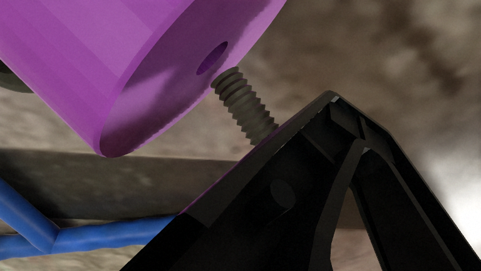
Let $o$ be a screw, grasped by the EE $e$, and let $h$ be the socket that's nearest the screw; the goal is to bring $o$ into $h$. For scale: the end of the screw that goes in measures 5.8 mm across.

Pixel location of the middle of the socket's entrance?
(212, 58)

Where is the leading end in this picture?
(222, 73)

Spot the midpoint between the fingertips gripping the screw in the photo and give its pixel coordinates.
(319, 162)

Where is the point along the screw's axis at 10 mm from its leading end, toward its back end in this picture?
(255, 122)

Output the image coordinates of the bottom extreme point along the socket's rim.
(196, 75)

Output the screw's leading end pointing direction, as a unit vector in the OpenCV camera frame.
[-0.56, -0.82, 0.13]

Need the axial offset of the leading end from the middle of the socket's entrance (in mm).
1

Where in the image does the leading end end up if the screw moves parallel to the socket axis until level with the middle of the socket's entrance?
(216, 67)

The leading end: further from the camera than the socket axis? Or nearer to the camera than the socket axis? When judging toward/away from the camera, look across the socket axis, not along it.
Further

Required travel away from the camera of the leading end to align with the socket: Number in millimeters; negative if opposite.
-7

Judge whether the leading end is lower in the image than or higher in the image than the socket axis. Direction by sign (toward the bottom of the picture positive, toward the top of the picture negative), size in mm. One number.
1

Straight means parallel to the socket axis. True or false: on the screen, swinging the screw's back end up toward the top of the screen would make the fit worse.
False

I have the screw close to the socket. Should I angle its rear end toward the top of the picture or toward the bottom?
Top

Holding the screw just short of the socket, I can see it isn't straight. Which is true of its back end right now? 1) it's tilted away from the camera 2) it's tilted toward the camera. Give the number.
2

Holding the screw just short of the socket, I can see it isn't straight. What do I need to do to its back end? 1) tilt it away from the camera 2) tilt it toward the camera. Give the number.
1

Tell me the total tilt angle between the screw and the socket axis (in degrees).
13
